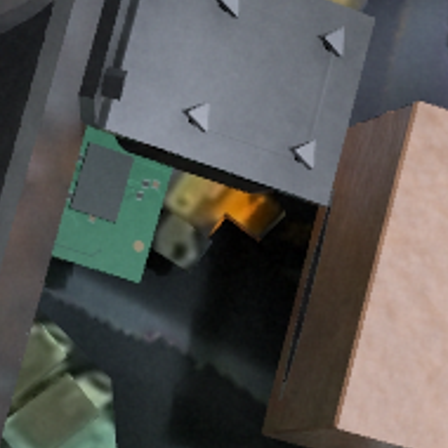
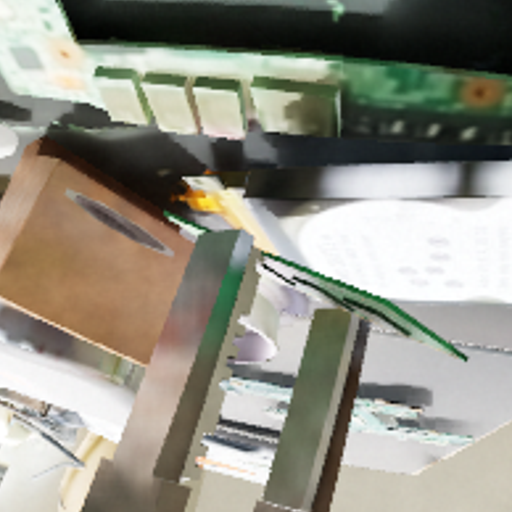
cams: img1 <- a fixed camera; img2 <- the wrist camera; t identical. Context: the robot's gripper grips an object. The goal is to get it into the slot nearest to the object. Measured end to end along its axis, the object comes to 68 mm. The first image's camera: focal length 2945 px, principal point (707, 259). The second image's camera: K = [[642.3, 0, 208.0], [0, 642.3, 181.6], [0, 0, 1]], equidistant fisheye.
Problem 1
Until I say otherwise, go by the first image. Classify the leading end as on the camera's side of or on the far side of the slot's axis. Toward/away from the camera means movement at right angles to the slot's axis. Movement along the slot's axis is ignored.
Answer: Far side
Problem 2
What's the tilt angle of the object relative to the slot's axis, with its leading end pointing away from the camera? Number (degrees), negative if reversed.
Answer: 3
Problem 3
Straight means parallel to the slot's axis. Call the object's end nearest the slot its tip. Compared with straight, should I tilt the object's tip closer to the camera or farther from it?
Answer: Closer to the camera.
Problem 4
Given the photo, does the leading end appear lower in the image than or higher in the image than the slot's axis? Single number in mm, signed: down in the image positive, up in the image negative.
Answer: -8.4
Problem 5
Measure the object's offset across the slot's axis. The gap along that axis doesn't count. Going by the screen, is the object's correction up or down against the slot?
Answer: The correction is down on the screen.
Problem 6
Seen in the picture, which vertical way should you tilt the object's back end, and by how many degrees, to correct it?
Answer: Down, 2°
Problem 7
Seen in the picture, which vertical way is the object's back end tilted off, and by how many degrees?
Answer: Up, 2°
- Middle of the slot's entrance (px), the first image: (307, 293)
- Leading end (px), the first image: (163, 198)
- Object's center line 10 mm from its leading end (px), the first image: (107, 179)
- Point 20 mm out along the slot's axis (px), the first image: (195, 260)
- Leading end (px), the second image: (209, 241)
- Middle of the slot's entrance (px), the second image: (122, 224)
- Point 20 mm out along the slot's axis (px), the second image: (157, 236)
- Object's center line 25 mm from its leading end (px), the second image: (272, 268)
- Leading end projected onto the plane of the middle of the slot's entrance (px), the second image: (156, 225)
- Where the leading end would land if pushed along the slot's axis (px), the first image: (311, 243)
